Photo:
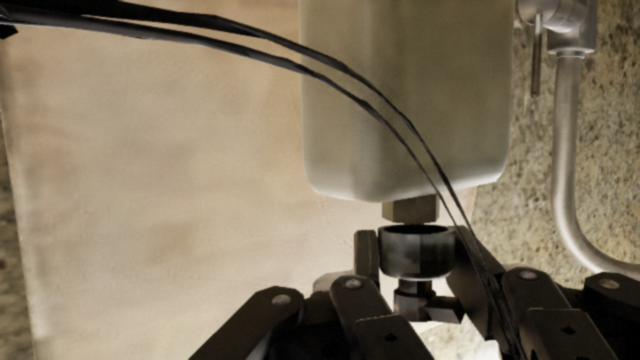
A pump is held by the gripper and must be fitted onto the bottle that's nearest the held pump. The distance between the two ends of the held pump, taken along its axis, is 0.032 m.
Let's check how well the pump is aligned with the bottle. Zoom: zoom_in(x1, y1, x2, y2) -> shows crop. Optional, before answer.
zoom_in(320, 160, 500, 340)
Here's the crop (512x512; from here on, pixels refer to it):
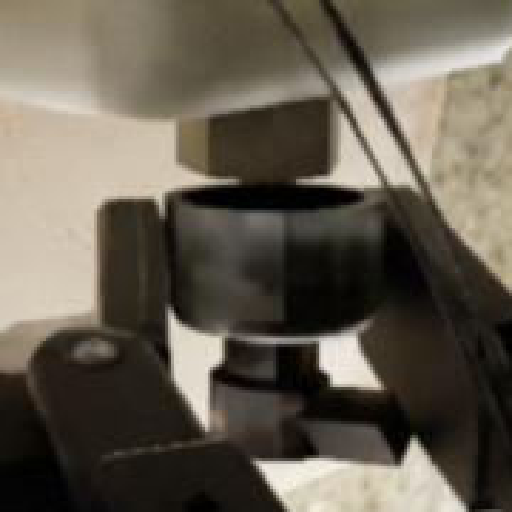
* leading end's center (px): (271, 191)
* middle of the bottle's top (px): (257, 162)
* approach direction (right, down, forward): [-0.01, -0.99, -0.16]
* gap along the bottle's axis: 2.1 mm
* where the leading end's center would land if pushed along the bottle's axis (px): (272, 174)

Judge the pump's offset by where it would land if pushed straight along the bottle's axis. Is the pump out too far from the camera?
No

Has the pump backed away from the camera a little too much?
No

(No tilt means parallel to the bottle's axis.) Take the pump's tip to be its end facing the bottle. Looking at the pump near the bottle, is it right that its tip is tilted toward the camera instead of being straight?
No

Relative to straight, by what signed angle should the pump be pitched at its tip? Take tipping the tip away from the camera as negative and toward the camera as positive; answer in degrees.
+5°
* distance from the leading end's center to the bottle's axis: 5.8 mm
